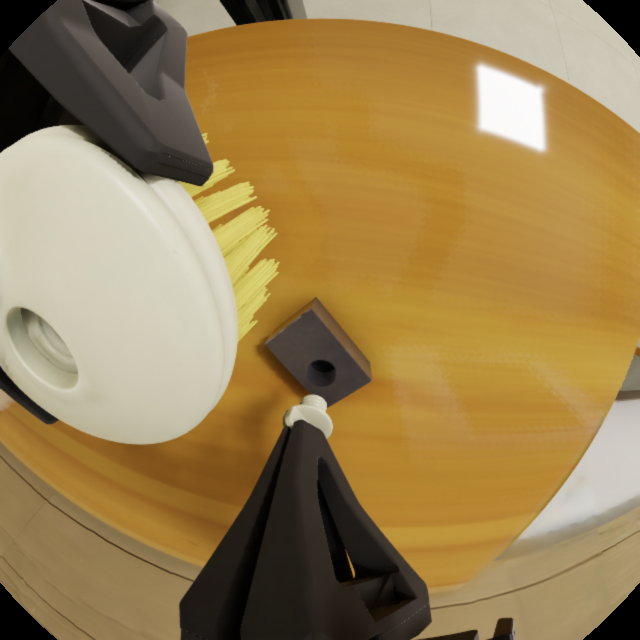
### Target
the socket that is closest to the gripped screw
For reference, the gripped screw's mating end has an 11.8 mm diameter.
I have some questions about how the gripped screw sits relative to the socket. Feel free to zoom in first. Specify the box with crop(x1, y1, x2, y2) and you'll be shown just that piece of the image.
crop(270, 340, 370, 440)
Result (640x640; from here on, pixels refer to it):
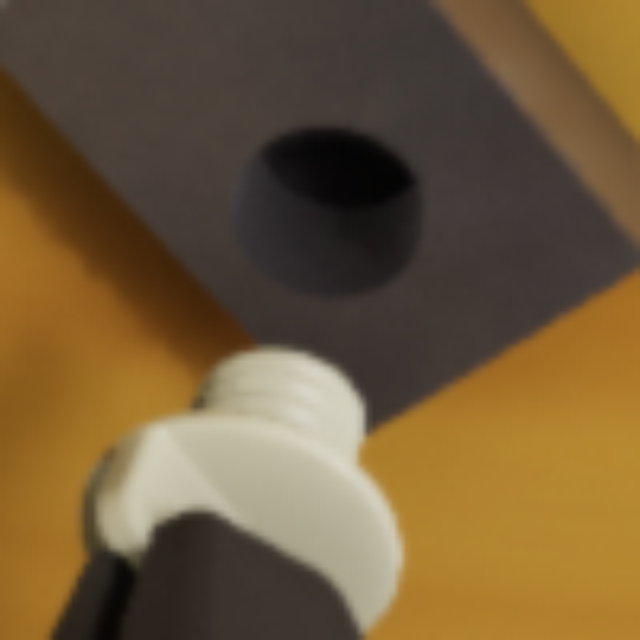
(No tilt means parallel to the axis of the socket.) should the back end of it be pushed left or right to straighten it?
right
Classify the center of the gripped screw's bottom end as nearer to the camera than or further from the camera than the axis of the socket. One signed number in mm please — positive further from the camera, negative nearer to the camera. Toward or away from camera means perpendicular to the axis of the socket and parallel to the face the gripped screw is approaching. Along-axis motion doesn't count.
5.9
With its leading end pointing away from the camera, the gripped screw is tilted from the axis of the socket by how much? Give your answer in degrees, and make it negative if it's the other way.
-1
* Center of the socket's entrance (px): x=327, y=215
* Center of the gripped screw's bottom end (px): x=284, y=406
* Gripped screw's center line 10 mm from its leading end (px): x=256, y=495
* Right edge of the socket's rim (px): x=424, y=234
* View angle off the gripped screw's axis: 37 degrees
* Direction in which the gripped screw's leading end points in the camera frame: [0.16, -0.32, 0.93]
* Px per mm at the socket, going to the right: 13.3
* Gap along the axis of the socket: 17.0 mm
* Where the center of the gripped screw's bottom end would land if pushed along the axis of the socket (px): x=311, y=278
